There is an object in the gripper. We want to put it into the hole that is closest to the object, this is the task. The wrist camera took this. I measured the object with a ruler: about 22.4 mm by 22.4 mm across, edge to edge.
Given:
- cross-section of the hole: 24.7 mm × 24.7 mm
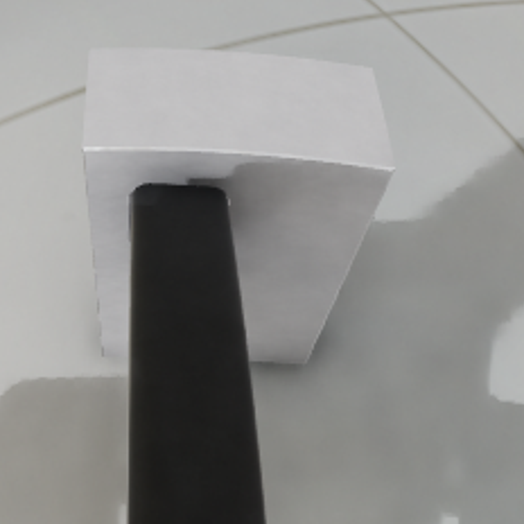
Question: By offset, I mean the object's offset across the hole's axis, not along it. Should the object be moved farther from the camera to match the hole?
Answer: Yes

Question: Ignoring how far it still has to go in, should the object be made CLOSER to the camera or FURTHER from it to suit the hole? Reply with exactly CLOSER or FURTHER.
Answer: FURTHER

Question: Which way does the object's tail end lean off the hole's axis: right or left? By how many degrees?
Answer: 1° right

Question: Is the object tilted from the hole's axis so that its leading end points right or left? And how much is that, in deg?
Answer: 1° left

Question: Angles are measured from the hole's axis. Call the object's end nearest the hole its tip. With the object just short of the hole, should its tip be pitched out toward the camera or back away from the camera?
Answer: Out toward the camera

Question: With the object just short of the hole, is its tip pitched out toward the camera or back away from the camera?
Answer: Back away from the camera

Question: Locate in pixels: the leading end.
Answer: (177,220)

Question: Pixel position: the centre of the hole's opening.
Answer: (176,220)

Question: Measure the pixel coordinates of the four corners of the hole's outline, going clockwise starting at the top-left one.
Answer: (126,188), (231,192), (221,249), (127,246)

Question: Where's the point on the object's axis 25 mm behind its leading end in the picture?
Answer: (181,281)

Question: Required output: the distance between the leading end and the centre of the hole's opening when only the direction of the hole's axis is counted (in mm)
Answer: 4.6

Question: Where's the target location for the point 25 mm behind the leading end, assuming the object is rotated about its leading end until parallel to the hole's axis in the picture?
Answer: (178,302)

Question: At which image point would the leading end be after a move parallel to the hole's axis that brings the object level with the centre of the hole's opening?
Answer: (177,206)
